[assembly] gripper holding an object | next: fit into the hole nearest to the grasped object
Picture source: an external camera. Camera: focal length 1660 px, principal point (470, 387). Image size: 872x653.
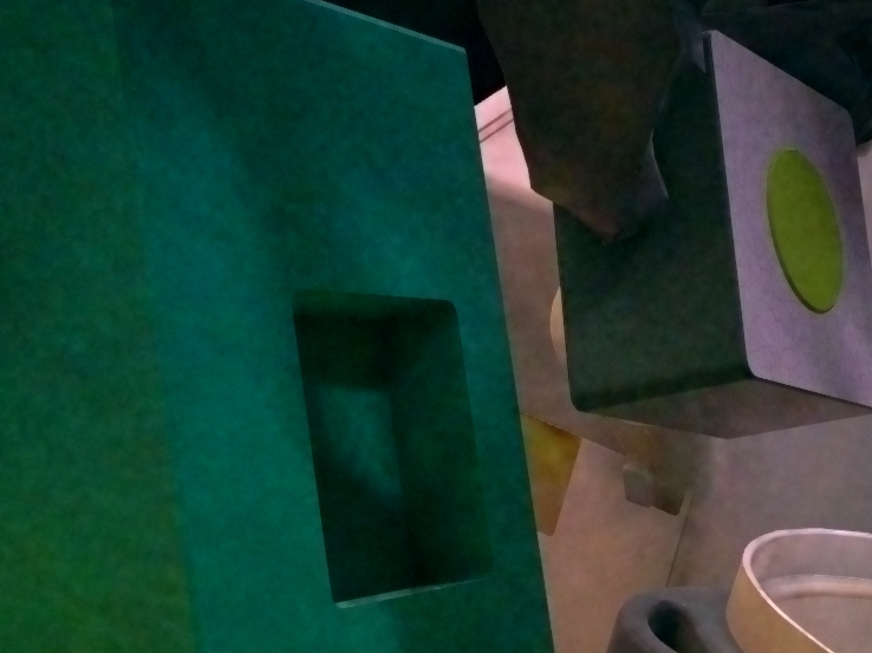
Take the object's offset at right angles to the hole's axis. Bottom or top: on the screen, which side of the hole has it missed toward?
top

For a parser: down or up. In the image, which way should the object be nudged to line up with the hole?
down

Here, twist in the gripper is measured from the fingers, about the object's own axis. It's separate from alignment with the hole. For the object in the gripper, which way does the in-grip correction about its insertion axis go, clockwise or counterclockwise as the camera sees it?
counterclockwise

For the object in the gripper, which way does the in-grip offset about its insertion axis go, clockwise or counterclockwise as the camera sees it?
clockwise

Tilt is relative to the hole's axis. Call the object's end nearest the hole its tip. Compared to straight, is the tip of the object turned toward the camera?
No

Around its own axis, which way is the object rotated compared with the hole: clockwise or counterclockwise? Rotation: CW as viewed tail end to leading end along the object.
Clockwise

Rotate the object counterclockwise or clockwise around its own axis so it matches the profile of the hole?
Counterclockwise

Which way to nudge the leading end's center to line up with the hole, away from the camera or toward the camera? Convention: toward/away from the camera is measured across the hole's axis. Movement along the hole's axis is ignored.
Toward

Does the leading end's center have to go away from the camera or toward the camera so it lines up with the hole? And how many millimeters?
Toward, 3 mm

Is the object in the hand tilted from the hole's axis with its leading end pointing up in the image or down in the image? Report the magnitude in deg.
Down, 1 degree

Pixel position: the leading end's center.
(638, 272)

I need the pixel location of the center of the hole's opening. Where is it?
(399, 442)

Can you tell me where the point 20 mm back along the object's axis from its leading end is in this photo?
(796, 232)

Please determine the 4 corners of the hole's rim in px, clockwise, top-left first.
(289, 287), (455, 300), (495, 577), (333, 610)

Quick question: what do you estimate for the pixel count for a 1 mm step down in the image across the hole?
8.0

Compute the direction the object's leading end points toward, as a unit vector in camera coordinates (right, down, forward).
[-0.81, 0.18, 0.56]

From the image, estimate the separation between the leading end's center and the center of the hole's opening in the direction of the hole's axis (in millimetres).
35 mm

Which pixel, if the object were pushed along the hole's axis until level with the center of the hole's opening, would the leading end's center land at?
(390, 326)

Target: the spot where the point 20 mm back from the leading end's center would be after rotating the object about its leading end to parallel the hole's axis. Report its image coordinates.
(801, 236)
